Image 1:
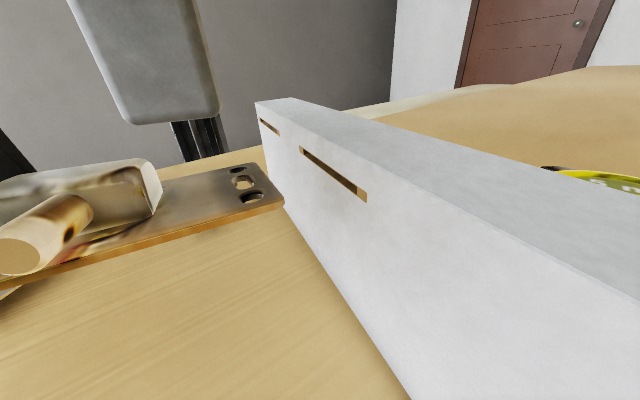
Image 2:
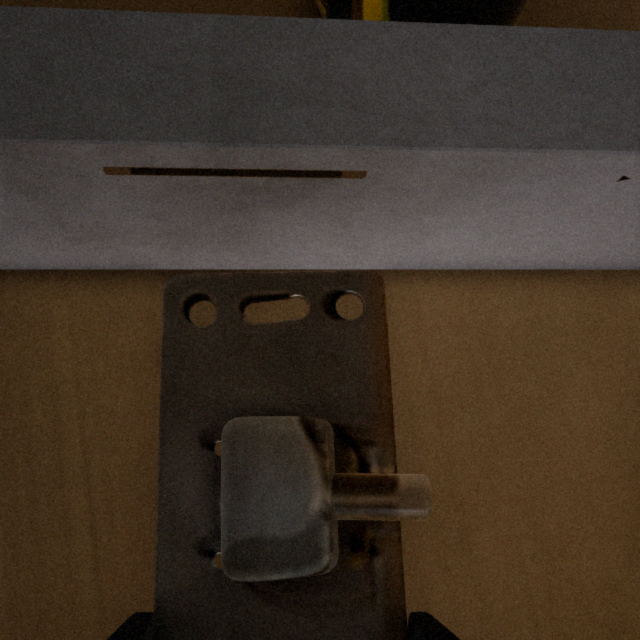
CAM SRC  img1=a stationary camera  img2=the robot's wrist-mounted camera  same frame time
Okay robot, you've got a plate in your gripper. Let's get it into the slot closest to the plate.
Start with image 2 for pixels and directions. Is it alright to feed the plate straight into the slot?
Not yet. Turn the plate 6° clockwise, as seen from its rear end. Move the plate 6.2 mm to the left and 3.9 mm further from the camera. Then slide it straight in.
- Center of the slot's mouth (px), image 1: (324, 167)
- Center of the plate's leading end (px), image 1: (268, 177)
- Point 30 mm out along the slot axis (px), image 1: (236, 189)
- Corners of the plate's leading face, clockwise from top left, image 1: (255, 161), (289, 197), (290, 204), (256, 165)
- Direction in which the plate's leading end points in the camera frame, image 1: [0.90, -0.27, 0.35]
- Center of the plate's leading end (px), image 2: (272, 270)
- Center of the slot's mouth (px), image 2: (237, 172)
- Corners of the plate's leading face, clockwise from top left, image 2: (164, 273), (379, 264), (378, 268), (166, 276)
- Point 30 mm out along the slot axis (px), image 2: (238, 326)
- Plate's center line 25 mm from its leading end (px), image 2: (275, 411)
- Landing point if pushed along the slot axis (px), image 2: (270, 163)
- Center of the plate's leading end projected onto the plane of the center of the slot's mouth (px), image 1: (333, 162)
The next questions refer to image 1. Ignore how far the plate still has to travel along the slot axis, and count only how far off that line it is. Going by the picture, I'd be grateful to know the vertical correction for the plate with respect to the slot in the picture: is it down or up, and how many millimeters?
Down, 1.0 mm
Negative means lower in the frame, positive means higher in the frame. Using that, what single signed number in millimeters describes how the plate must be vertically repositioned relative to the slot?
-1.0 mm
